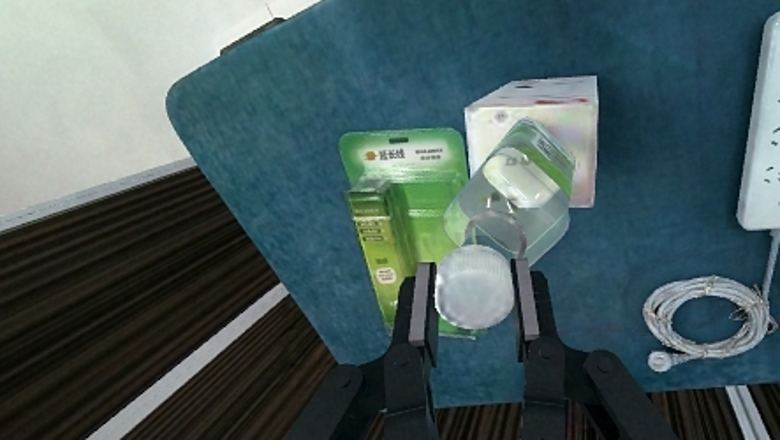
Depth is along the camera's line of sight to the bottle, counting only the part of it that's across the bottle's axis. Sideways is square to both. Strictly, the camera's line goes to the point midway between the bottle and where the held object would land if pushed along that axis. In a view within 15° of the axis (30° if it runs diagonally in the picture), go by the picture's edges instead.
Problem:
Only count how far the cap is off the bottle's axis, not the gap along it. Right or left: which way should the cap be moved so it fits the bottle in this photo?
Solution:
right
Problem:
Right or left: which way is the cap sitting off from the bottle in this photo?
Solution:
left
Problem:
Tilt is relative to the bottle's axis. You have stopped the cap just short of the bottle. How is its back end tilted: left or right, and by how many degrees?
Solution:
Right, 16°
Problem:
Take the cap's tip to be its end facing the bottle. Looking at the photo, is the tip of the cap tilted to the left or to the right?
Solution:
To the left.
